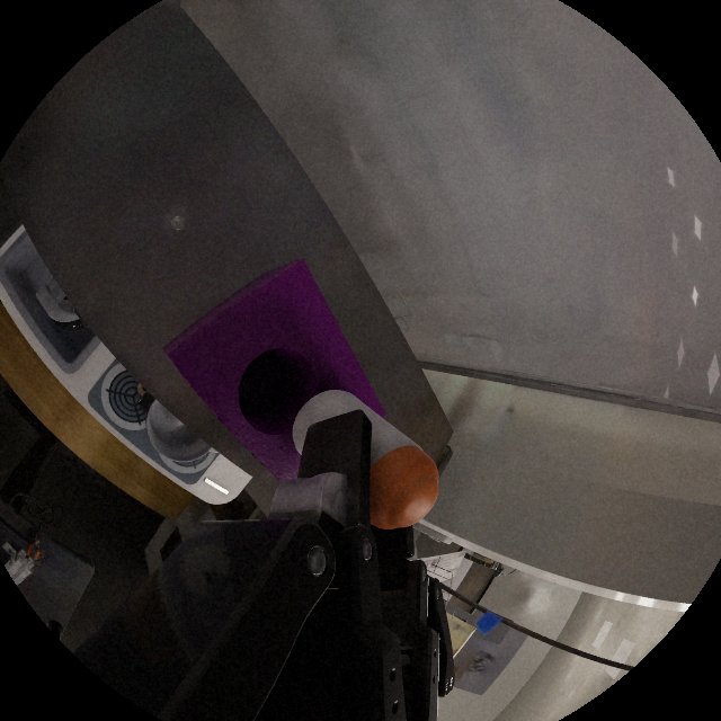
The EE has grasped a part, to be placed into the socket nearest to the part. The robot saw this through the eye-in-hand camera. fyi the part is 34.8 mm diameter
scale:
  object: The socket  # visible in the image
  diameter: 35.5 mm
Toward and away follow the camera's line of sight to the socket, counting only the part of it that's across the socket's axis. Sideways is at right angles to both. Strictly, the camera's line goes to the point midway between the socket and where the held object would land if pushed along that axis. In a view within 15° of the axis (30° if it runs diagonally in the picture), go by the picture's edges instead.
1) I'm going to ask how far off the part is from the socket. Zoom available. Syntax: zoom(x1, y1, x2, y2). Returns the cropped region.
zoom(190, 300, 500, 610)
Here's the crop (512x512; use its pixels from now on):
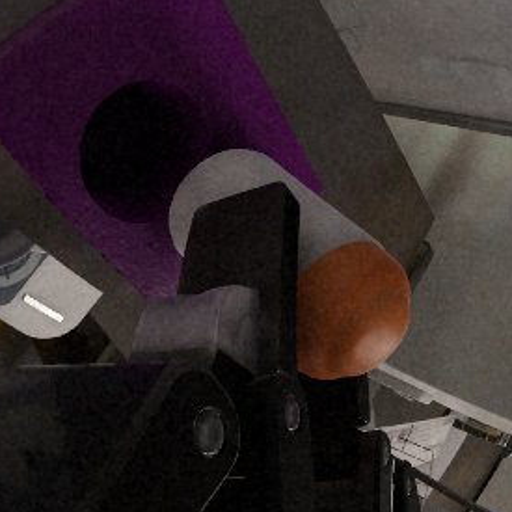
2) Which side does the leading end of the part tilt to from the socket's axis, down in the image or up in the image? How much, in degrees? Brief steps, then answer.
Leading end at (225, 206)
50 mm back along its center line: (347, 315)
If it were straight, that would be at (378, 271)
The difference has a component of 52.0 px down in the image
At about 5.1 px/mm, that's 52.0 / 5.1 = 10.2 mm
Its back end leans asin(10.2 / 50) = 12° that way, so its leading end points up in the image
Final answer: 12 degrees up
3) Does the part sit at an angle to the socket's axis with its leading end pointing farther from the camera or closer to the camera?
Farther
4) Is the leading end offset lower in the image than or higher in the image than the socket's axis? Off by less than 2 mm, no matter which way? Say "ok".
Lower
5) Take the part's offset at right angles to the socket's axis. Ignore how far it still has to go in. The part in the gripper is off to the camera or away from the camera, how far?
Away from the camera, 25.8 mm.
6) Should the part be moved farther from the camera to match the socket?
No
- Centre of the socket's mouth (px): (148, 153)
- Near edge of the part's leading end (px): (176, 184)
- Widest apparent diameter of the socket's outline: 145 px
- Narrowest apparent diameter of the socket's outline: 127 px
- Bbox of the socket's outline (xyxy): [79, 80, 209, 223]
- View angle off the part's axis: 39 degrees
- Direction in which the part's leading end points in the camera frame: [-0.55, -0.26, 0.80]
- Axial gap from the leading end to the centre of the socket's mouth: 3.8 mm
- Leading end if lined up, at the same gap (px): (155, 156)
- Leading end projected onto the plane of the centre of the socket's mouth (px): (217, 202)
